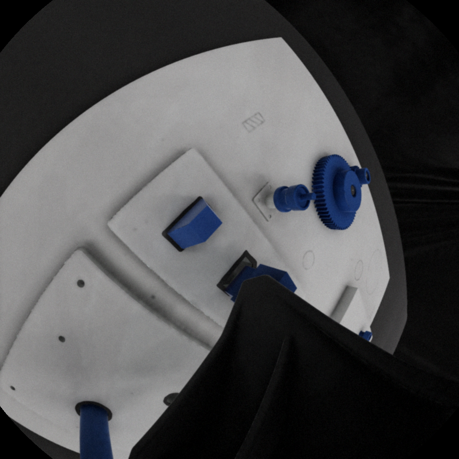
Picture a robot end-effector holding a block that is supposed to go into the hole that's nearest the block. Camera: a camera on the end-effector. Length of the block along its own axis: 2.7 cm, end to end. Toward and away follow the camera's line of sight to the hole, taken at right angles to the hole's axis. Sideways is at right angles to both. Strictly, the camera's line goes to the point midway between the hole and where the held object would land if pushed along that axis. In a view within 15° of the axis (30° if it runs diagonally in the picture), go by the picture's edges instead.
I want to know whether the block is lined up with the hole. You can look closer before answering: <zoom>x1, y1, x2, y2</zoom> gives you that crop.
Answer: <zoom>180, 230, 280, 330</zoom>
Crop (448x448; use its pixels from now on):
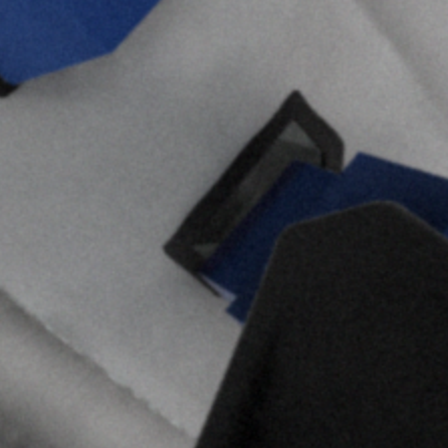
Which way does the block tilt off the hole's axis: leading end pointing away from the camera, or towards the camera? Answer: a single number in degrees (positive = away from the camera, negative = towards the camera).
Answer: -3
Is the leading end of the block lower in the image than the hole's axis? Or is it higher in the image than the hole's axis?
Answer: lower
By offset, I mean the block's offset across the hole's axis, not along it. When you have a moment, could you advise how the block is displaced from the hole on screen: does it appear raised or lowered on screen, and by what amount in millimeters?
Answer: Lowered, 3 mm
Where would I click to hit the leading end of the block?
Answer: (265, 235)
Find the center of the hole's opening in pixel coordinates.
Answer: (269, 206)
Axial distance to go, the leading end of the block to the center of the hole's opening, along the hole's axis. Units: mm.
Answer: 2 mm
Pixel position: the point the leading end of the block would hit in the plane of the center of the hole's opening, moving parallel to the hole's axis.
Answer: (257, 231)
